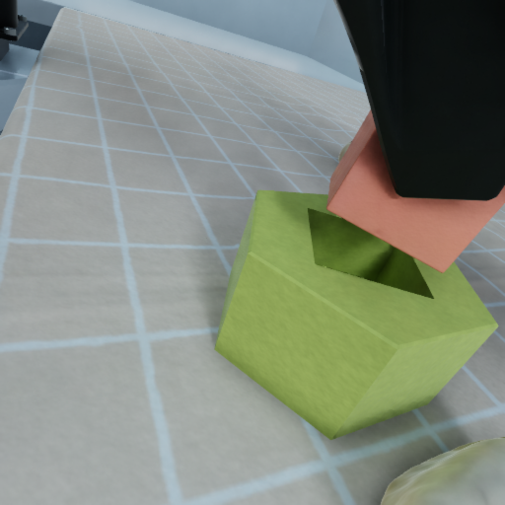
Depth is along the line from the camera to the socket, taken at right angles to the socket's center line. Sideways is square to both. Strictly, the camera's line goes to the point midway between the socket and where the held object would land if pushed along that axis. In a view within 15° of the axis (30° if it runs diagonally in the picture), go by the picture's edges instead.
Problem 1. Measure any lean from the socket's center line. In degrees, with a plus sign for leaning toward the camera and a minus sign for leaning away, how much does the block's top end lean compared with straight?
-6°
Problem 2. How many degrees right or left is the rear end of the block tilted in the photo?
6° right.
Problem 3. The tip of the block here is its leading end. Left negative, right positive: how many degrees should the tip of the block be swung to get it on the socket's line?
6°
